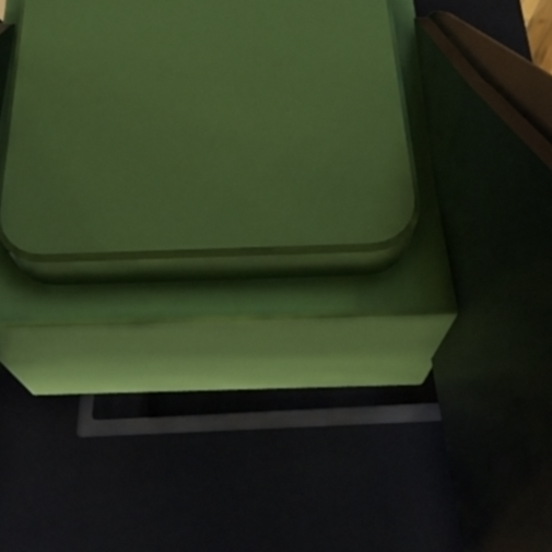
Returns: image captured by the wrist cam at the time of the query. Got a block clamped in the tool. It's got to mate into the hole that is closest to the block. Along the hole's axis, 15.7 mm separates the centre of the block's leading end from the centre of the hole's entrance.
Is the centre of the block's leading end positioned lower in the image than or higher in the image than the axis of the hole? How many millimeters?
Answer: lower, 4 mm
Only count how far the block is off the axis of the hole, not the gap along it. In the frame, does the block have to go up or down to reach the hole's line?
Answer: It has to go up in the frame.
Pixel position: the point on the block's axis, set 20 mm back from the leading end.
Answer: x=208, y=96
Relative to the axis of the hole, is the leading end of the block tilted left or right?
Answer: left
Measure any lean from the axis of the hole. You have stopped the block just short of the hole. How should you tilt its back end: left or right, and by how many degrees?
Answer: Left, 15°
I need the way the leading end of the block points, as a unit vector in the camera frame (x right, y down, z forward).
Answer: [0.05, 0.54, 0.84]
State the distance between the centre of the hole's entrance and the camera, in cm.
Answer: 9.9 cm
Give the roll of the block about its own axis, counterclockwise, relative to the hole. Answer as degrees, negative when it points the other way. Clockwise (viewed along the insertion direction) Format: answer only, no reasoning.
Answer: 2
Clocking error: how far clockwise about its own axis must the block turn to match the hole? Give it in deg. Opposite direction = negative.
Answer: 2
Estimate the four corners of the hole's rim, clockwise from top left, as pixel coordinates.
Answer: x=119, y=118, x=411, y=74, x=449, y=402, x=90, y=420
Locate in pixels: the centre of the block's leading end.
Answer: x=221, y=207
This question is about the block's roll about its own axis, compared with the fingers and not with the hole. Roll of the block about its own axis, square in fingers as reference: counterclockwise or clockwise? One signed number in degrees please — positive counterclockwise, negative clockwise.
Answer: 2
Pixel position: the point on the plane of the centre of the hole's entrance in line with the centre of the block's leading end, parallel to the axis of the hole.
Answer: x=268, y=269
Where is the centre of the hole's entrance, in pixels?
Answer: x=259, y=238
